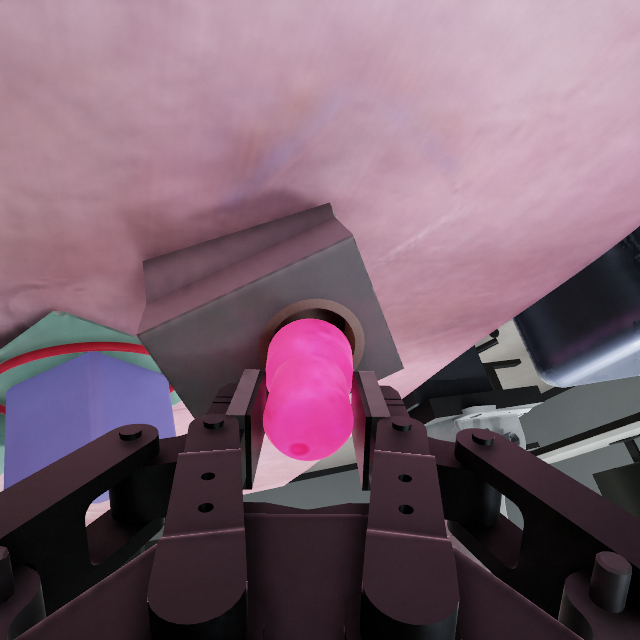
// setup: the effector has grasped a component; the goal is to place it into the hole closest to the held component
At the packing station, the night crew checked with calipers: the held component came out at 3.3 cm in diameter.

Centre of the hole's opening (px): (312, 348)
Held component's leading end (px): (310, 354)
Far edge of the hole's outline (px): (325, 383)
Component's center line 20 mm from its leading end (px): (309, 381)
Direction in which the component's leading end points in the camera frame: [-0.01, -0.42, 0.91]
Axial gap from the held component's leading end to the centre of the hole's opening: 4.1 mm
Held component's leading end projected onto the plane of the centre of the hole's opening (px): (308, 349)
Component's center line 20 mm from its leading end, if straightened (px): (320, 381)
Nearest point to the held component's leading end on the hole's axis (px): (314, 353)
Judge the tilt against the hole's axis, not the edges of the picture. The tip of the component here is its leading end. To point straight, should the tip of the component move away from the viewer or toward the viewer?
toward
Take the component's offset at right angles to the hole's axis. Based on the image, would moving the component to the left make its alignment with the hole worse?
Yes
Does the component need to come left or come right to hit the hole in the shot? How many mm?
Right, 1.8 mm
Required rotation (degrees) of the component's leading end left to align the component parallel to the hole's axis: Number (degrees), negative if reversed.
10
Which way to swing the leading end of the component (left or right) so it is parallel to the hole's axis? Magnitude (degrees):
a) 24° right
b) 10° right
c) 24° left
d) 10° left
d
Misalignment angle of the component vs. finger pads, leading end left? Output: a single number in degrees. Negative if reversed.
0
